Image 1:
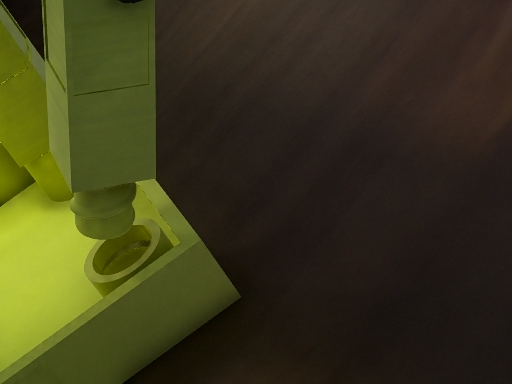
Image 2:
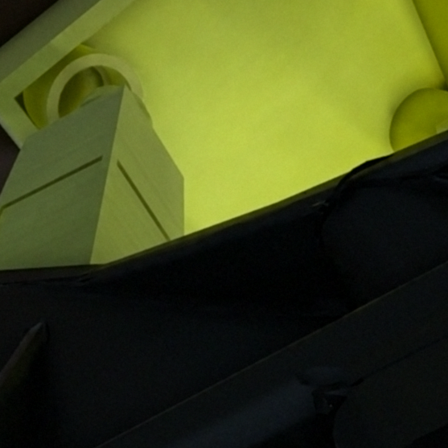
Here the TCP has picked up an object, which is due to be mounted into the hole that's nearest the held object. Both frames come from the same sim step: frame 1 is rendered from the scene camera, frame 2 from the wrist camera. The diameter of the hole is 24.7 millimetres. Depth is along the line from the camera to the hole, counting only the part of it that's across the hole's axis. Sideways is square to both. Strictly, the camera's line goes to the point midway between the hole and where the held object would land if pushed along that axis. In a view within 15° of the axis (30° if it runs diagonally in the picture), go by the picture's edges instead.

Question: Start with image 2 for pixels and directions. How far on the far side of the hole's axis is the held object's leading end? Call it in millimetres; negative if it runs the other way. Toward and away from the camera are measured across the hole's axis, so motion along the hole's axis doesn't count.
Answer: 0.5
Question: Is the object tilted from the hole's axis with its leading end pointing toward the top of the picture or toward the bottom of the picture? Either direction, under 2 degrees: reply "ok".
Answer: Up
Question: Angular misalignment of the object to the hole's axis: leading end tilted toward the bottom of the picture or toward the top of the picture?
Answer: Up
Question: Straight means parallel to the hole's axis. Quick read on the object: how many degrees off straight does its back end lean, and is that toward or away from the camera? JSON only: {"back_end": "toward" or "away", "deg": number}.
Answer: {"back_end": "toward", "deg": 19}
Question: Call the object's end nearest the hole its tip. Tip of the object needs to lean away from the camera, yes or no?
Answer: No
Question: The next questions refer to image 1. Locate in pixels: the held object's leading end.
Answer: (104,224)
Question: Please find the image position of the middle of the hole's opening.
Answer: (121,249)
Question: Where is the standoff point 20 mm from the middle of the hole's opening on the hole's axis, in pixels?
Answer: (93,211)
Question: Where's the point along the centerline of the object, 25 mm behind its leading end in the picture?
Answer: (102,164)
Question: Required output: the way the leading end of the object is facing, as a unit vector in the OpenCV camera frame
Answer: [-0.03, 0.84, 0.54]
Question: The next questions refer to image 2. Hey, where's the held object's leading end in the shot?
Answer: (112,117)
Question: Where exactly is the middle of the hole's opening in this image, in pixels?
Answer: (96,105)
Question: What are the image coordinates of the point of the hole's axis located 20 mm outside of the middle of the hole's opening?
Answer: (122,120)
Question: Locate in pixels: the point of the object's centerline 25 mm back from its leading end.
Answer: (104,156)
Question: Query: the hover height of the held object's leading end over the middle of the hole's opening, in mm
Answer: 12.5 mm
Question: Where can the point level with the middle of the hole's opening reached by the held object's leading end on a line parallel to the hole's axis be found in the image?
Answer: (96,108)
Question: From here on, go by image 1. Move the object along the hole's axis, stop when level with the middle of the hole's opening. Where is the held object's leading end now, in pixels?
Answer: (122,248)
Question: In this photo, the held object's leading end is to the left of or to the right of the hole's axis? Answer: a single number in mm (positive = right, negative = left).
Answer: 0.4
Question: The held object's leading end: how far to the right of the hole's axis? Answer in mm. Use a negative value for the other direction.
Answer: 0.4
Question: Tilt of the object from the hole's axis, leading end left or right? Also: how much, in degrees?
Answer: Left, 28 degrees
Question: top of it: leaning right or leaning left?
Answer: right
